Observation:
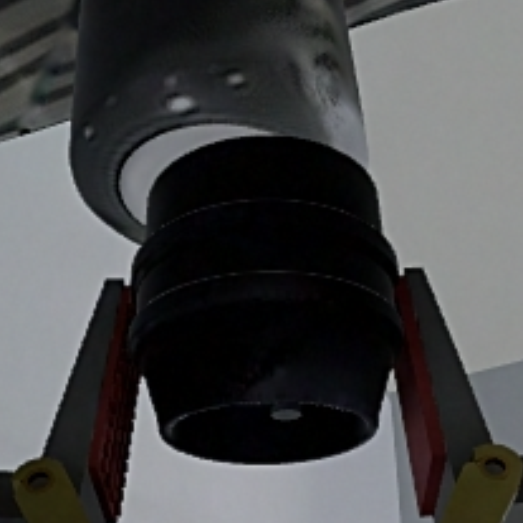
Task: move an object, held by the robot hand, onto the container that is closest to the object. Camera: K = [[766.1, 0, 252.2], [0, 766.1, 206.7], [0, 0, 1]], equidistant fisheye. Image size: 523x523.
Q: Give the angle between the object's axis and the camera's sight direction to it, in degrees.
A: 55°
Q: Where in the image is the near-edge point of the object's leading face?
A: [266, 133]
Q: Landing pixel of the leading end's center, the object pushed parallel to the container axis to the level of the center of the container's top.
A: [262, 204]
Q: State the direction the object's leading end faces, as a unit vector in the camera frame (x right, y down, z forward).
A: [-0.01, -0.82, 0.57]
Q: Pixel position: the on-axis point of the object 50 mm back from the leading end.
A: [267, 391]
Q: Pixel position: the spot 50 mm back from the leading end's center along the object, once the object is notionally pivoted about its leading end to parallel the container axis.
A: [265, 389]
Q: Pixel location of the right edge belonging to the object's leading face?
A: [376, 207]
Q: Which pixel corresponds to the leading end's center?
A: [262, 208]
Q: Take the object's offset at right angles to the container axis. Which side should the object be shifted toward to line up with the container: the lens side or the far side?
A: the lens side
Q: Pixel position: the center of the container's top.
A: [218, 192]
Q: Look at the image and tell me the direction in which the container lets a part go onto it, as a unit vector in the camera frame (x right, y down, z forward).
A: [0.00, -0.81, 0.59]
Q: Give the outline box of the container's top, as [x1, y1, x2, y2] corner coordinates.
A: [89, 102, 348, 261]
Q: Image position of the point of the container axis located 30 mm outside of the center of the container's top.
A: [216, 295]
